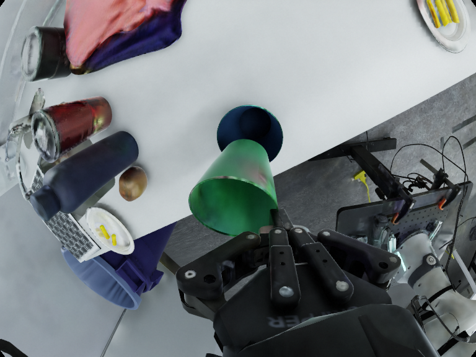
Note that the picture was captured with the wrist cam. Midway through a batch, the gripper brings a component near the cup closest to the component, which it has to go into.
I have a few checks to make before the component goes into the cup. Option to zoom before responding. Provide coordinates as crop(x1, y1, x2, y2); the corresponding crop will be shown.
crop(160, 80, 310, 230)
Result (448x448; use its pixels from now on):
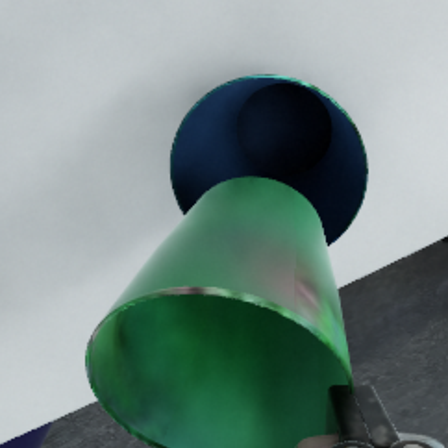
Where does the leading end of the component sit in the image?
(255, 234)
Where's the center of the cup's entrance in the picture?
(267, 173)
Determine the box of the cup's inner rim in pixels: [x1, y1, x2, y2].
[173, 77, 365, 261]
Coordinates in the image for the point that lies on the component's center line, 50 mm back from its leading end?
(235, 324)
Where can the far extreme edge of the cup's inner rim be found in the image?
(241, 257)
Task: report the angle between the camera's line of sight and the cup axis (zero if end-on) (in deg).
18°
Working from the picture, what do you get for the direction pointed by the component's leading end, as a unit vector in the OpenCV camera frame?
[0.16, -0.65, 0.74]
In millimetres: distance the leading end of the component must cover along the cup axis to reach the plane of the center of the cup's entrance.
15.0 mm
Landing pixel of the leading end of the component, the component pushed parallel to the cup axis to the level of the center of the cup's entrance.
(260, 220)
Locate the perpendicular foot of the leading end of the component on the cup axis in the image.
(263, 185)
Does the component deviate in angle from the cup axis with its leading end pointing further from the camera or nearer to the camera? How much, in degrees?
Nearer, 12°
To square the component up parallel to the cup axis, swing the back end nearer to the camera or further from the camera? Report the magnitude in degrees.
Nearer, 12°
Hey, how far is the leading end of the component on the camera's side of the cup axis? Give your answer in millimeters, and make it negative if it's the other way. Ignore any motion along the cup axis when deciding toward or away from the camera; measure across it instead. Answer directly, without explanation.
-20.1
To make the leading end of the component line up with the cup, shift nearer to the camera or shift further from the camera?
Nearer
